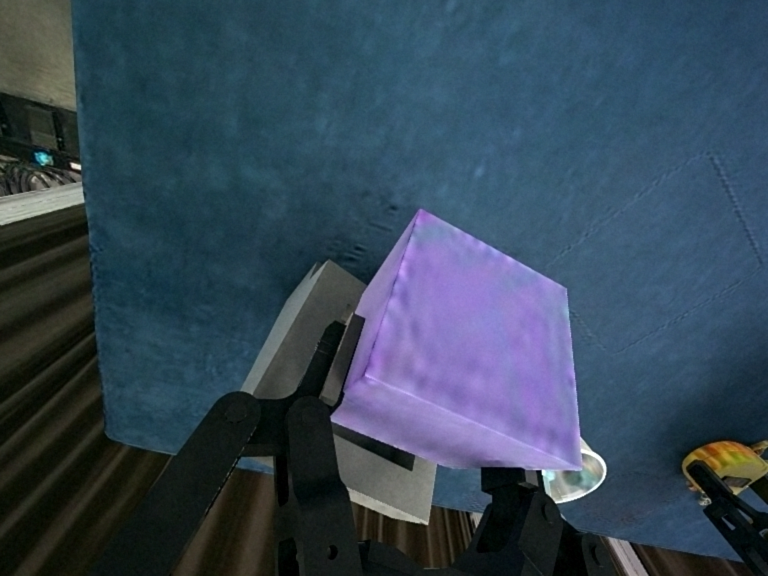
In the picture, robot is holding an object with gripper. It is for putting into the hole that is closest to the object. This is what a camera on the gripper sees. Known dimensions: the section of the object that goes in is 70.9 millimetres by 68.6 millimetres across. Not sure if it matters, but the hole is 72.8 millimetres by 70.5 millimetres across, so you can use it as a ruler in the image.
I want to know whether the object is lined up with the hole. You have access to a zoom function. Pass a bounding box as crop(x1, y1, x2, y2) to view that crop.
crop(240, 176, 640, 576)
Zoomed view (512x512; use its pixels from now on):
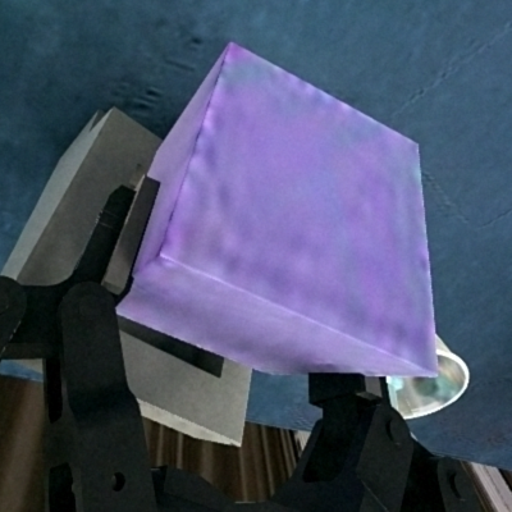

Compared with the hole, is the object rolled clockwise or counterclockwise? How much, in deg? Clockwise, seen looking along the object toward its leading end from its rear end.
counterclockwise, 1°

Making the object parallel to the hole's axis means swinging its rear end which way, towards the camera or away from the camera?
away

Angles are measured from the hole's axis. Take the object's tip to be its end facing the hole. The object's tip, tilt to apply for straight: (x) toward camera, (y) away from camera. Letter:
x

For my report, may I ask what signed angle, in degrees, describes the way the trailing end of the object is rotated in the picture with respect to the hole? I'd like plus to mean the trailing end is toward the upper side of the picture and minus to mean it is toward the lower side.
+5°

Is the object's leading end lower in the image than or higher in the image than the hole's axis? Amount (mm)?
0 mm

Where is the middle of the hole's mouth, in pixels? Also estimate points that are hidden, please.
[176, 264]

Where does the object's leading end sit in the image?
[207, 253]

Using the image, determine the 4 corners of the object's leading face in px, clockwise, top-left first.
[156, 150], [290, 214], [267, 375], [93, 305]

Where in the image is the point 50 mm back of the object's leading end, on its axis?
[273, 213]

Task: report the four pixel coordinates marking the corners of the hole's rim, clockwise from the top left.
[137, 162], [247, 234], [220, 379], [72, 307]

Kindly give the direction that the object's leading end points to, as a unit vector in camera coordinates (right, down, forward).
[-0.36, 0.47, 0.81]

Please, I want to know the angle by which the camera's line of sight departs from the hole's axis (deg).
36°

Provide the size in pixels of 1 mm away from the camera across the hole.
1.8

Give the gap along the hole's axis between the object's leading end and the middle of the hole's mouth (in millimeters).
24 mm

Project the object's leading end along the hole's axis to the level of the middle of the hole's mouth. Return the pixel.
[175, 264]
